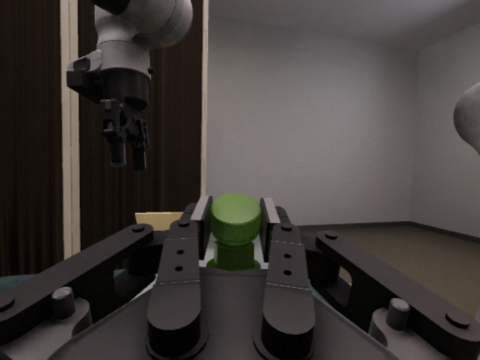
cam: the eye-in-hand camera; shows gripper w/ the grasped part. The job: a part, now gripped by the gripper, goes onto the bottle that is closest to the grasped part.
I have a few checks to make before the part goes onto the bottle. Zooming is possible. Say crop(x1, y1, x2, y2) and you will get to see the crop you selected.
crop(190, 160, 290, 260)
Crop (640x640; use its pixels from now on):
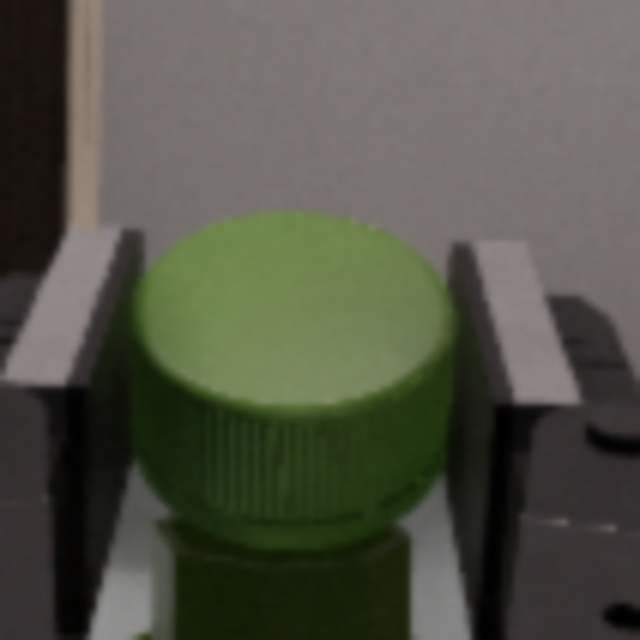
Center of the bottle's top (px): [282, 528]
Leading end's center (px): [290, 430]
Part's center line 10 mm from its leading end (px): [292, 351]
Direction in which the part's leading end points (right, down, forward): [-0.03, 0.83, 0.55]
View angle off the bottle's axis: 73°
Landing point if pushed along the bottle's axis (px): [287, 529]

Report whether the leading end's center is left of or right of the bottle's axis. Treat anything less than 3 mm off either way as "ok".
ok

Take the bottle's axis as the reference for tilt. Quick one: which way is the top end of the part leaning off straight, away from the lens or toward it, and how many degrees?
Toward the lens, 31°
